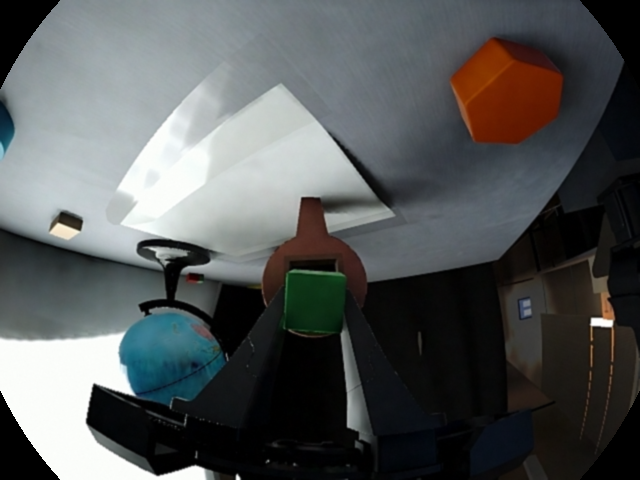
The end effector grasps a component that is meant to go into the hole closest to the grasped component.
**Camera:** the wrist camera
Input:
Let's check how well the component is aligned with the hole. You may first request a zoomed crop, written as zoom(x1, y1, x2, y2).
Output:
zoom(240, 220, 380, 360)
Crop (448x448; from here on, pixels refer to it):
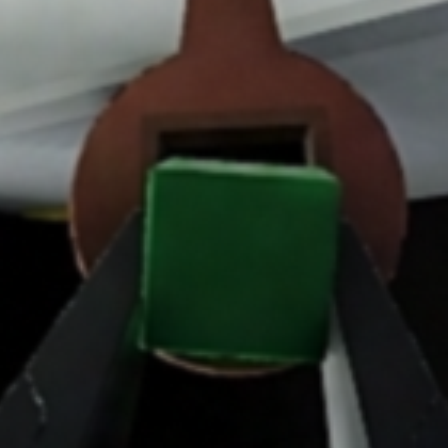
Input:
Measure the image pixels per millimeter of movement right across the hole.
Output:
5.4
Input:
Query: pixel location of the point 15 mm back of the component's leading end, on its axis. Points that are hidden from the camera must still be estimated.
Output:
(240, 254)
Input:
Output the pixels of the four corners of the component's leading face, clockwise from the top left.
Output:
(169, 157), (324, 168), (313, 318), (160, 307)
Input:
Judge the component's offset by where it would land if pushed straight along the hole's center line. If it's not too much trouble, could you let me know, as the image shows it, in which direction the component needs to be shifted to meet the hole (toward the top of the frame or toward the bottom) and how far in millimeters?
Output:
Toward the top of the frame, 7 mm
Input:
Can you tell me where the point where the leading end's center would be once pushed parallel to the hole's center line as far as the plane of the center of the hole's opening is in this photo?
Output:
(242, 243)
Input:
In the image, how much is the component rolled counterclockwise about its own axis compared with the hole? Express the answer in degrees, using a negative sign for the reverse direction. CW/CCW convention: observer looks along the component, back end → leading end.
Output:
-7
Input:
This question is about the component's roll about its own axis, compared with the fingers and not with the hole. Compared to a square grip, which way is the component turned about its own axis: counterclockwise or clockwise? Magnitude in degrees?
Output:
1° clockwise
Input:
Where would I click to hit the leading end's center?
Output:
(242, 239)
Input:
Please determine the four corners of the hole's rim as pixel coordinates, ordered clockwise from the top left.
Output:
(157, 130), (311, 123), (322, 277), (161, 285)
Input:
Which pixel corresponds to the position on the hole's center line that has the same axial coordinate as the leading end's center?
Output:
(237, 198)
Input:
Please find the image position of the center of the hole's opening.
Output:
(238, 203)
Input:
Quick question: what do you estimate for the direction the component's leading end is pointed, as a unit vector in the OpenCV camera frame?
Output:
[0.00, 0.07, 1.00]
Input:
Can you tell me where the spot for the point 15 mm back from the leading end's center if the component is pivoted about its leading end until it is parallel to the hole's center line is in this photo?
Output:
(241, 231)
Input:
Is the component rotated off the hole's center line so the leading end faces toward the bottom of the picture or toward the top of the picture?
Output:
up
